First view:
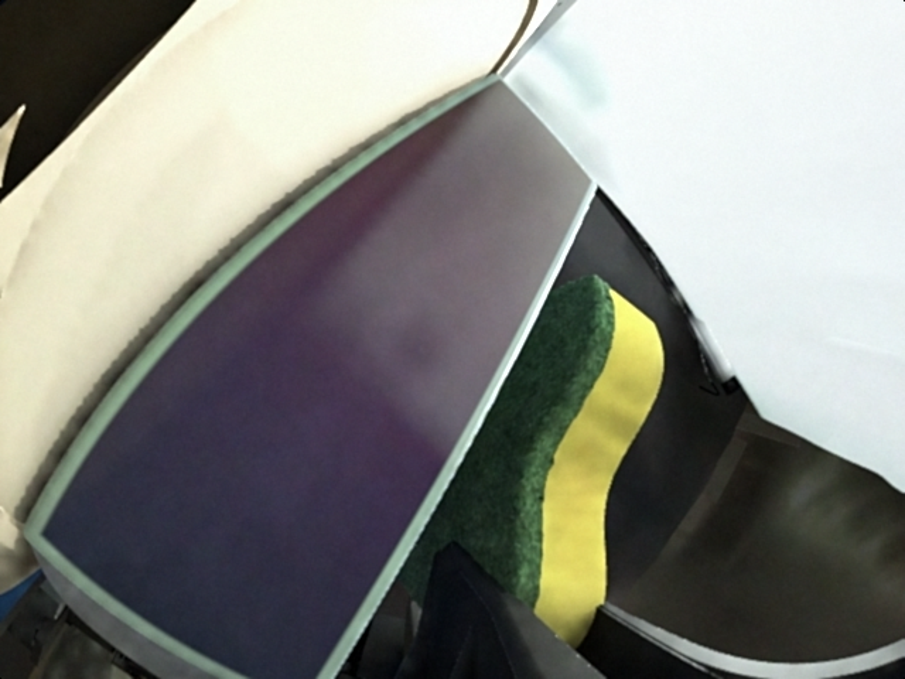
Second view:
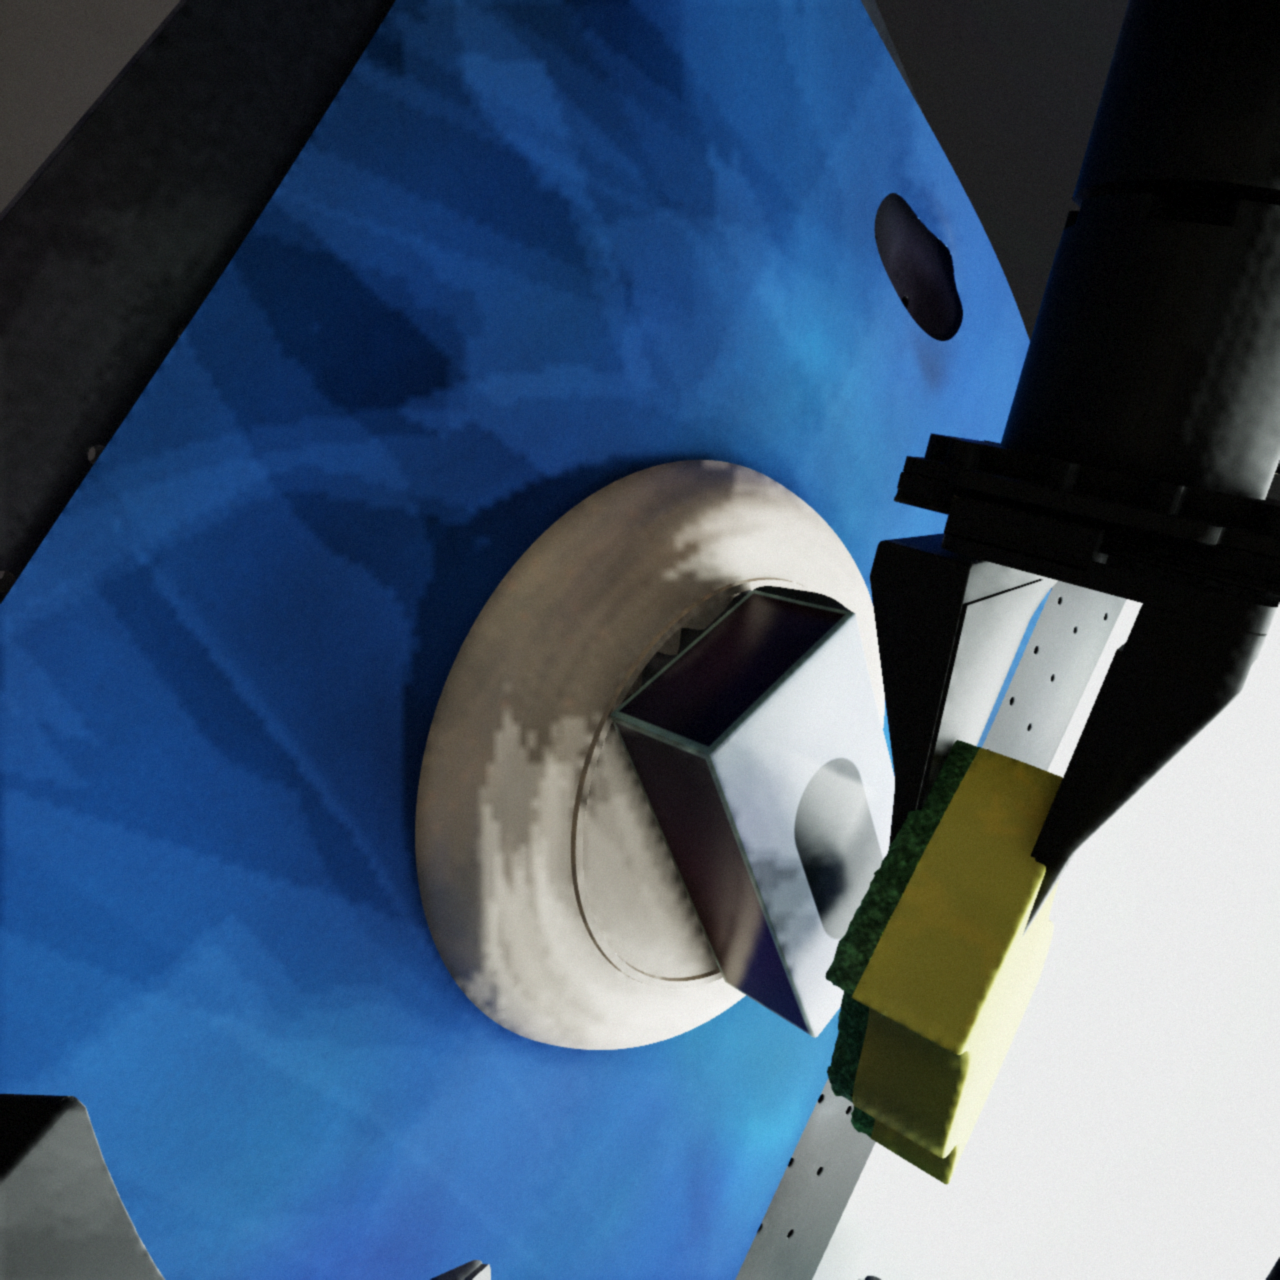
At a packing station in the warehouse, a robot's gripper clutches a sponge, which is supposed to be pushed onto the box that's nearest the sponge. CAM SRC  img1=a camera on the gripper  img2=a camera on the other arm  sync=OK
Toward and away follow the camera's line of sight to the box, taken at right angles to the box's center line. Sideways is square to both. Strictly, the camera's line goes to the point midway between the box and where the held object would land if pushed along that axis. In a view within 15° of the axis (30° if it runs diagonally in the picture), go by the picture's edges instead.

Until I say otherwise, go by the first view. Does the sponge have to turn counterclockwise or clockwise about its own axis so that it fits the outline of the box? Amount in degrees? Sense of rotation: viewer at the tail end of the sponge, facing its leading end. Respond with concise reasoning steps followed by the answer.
Across its leading end, its midline runs from [415, 614] to [525, 296]
Matched to the box, that would run from [424, 622] to [514, 302]
So it's rolled about 7° counterclockwise
=> 7° clockwise
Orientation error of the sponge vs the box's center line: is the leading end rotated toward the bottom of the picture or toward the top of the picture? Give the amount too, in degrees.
15° down
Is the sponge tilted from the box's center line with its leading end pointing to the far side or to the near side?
far side
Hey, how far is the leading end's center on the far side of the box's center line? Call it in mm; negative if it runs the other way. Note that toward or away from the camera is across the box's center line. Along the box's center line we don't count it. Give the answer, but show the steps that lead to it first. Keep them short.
The first view: leading end at [477, 448], box at [424, 385]
The second view: leading end at [893, 940], box at [835, 838]
Let g be the gap along the axis, d the offset away from the first view's camera, and s the offset downward in the first view
s ≈ 3.6 mm
In the first view it looks 23.1 mm out along the axis: 0.95 g - 0.3 d + 0.01 s = 23.1
In the second view it looks 18.0 mm across the axis (down is positive): 0.99 d - 0.16 s = 18.0
Solving: g = 30.2 mm, d = 18.8 mm
=> 18.8
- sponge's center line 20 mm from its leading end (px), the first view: [530, 469]
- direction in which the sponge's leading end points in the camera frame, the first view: [-0.85, -0.44, -0.28]
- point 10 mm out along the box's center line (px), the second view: [865, 851]
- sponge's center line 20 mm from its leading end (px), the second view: [970, 979]
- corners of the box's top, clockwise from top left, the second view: [709, 755], [859, 610], [927, 898], [815, 1041]
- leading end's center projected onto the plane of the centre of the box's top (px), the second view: [799, 893]
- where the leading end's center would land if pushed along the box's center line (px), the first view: [397, 383]
